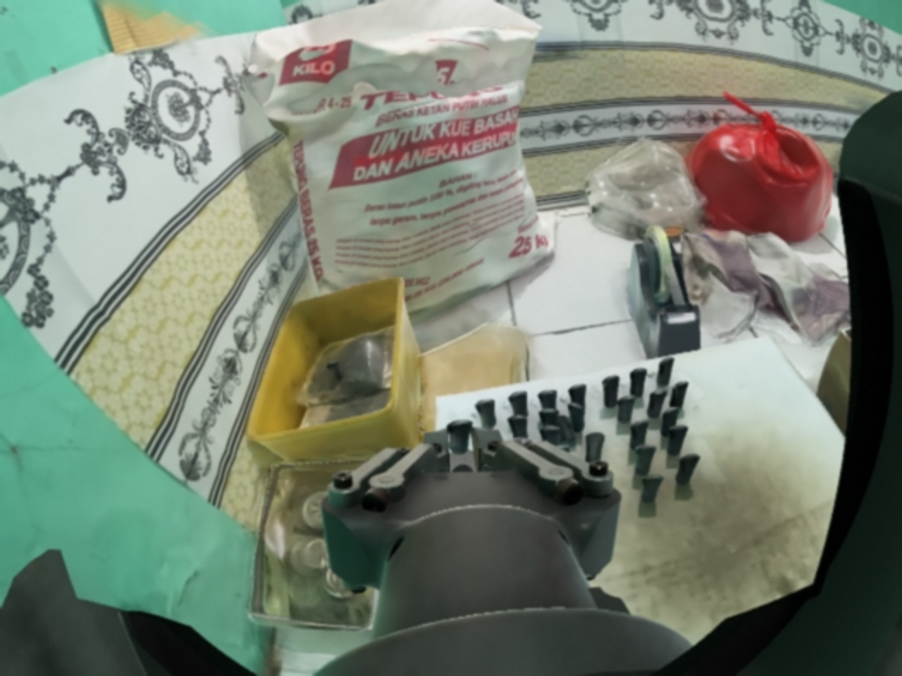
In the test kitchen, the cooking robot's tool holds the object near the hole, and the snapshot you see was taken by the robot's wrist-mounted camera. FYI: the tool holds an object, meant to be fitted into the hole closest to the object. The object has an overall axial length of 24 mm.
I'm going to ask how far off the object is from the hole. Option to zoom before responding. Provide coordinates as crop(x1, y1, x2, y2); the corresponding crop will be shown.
crop(380, 380, 530, 530)
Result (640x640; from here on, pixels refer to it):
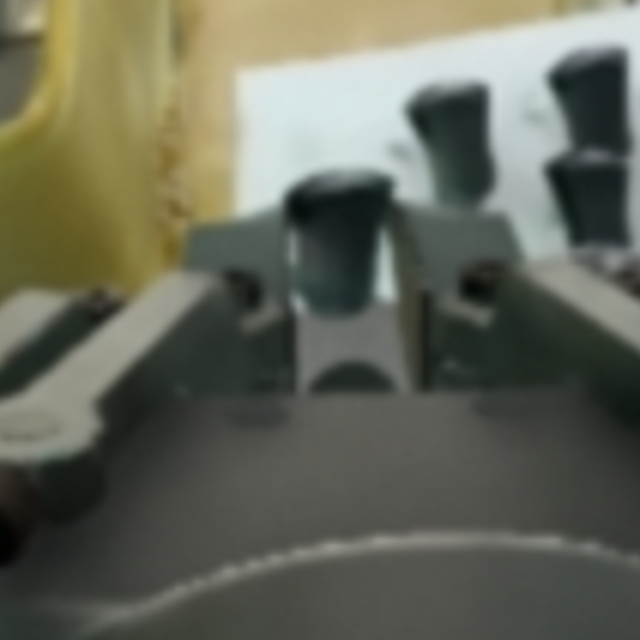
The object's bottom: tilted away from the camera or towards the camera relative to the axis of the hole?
away
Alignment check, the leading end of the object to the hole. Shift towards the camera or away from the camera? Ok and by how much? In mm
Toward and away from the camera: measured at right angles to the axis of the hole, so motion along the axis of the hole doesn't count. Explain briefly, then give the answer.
Bottom at (335, 286), hole at (348, 400)
Gap along the axis ≈ 20.6 mm
Pushed straight in, it lands at (364, 359)
Its miss has a component of 32.1 px away from the camera
Scale that way ≈ 5.93 px/mm
Offset = 32.1 / 5.93 = 5.4 mm
=> 5.4 mm towards
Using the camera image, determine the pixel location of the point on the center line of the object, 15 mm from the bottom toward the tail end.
(338, 224)
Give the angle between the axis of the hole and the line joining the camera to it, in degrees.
30
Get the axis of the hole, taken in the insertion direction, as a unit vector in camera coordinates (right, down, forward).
[0.21, 0.72, 0.66]
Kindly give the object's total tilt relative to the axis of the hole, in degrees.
12
